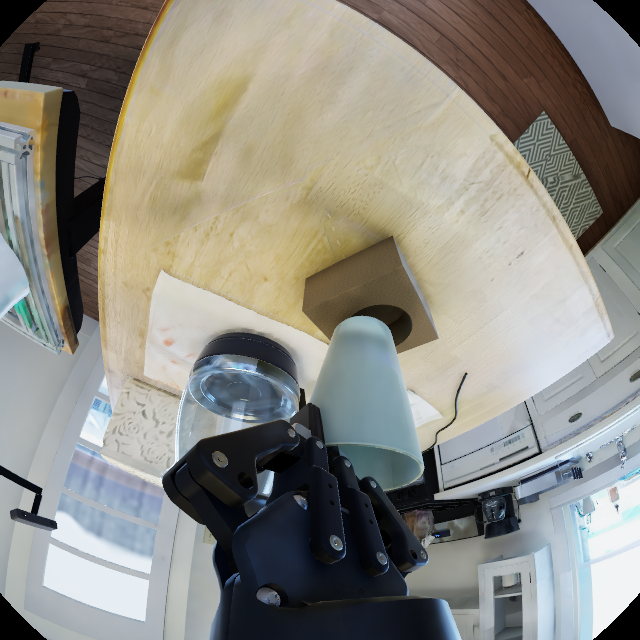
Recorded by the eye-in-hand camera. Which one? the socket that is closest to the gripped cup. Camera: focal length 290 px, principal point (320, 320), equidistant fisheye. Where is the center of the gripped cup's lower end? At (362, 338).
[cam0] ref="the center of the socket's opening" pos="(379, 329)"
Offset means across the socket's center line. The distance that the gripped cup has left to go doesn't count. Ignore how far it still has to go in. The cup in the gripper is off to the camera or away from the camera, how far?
To the camera, 11.1 mm.
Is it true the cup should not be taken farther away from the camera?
No
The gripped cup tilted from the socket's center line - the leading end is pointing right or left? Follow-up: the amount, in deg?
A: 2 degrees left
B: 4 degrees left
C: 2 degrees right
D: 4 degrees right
D
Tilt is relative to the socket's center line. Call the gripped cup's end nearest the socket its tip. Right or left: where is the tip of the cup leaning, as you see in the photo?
right
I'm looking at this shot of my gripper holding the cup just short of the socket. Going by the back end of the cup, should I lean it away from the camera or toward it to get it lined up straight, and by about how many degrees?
Away from the camera, 7°
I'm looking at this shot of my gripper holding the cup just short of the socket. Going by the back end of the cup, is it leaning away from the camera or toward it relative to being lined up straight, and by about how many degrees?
Toward the camera, 7°
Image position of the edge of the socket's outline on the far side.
(380, 350)
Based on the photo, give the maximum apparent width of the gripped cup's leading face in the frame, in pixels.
59 px
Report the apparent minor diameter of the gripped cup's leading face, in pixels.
44 px
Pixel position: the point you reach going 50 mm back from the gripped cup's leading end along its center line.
(360, 381)
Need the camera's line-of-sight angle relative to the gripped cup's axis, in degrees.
43 degrees
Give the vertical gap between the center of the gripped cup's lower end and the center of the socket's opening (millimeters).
18.4 mm
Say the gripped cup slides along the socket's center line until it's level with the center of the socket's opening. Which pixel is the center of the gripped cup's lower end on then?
(361, 324)
